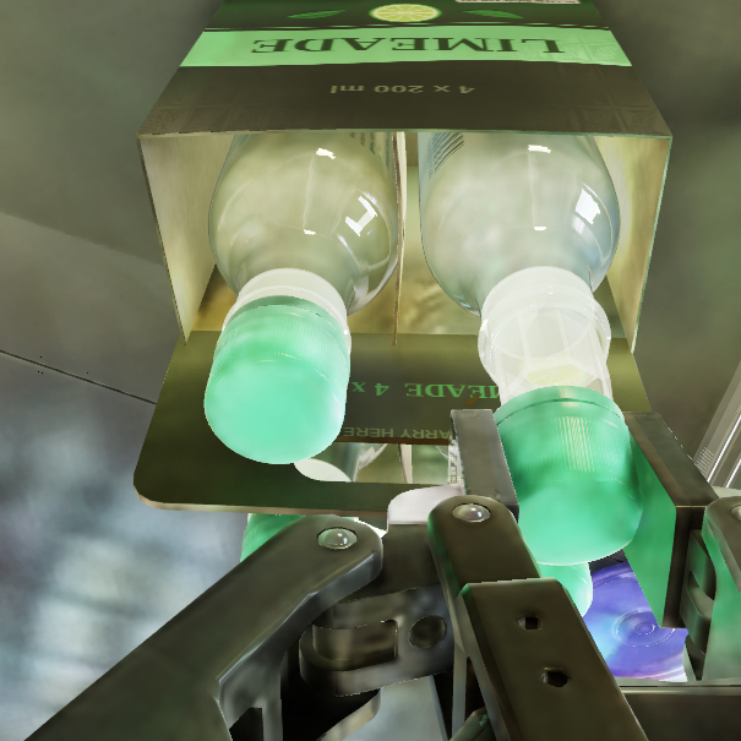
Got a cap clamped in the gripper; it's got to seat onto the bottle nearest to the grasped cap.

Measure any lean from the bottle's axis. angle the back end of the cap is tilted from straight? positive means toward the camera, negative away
-9°
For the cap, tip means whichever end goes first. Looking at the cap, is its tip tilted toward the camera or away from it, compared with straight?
toward
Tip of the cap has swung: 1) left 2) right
2
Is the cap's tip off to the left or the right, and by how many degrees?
The right, 2°
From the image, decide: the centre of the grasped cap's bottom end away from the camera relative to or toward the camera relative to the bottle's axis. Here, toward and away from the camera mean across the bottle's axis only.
away
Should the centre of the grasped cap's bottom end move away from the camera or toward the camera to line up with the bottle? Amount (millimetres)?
4.6 mm toward
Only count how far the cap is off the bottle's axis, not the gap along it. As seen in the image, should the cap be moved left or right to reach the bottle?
Right
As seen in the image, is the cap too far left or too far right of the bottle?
Too far left
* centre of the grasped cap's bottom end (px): (553, 432)
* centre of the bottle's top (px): (557, 404)
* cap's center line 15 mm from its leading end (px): (564, 499)
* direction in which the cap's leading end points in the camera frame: [0.01, -0.72, 0.69]
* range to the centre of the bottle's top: 16.7 cm
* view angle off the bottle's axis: 40 degrees
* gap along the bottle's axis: 2.1 mm
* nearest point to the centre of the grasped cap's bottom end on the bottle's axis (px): (558, 411)
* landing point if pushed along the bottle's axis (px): (552, 425)
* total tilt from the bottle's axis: 9 degrees
